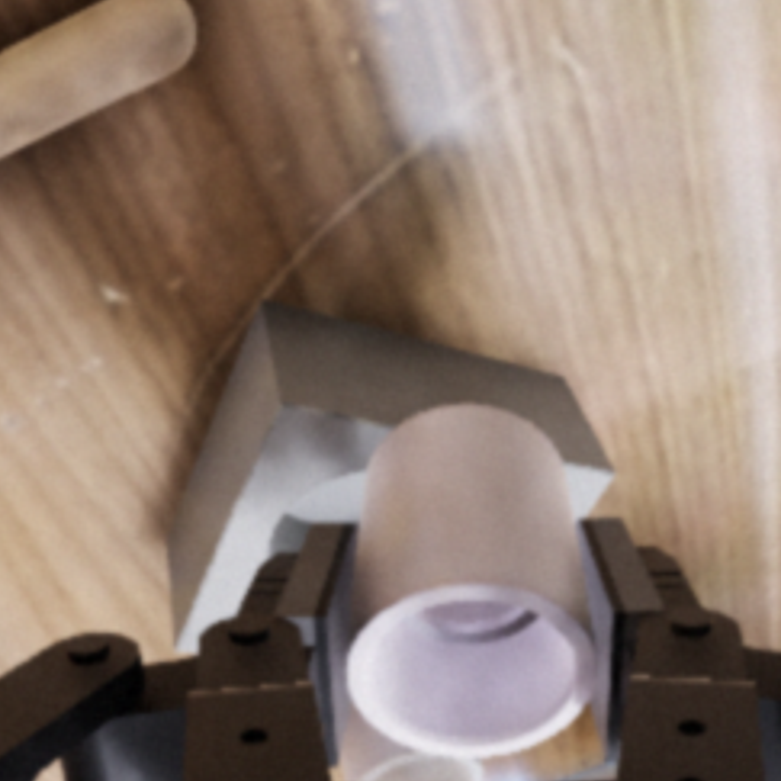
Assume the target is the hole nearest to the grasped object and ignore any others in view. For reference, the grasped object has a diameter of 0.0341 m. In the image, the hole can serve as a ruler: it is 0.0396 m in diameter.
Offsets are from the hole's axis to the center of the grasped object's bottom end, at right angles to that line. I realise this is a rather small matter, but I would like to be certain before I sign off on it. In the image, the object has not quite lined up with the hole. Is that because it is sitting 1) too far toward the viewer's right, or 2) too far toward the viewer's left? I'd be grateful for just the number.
1
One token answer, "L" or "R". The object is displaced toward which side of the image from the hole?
R
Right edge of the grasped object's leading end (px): (564, 470)
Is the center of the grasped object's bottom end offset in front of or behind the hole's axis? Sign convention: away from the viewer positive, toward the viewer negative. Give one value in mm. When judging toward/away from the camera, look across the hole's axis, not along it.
-23
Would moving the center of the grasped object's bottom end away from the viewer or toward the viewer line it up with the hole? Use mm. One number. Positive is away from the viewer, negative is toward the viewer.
23
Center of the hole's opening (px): (369, 545)
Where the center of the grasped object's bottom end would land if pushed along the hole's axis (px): (443, 430)
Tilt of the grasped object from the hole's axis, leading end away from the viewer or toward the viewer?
Away
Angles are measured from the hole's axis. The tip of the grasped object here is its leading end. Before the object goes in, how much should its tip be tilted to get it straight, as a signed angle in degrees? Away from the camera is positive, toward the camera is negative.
-11°
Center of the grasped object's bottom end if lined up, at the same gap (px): (385, 606)
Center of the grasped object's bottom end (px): (465, 489)
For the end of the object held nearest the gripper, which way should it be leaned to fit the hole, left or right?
right
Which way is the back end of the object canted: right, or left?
It's canted left.
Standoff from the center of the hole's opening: 16 mm
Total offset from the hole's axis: 30 mm
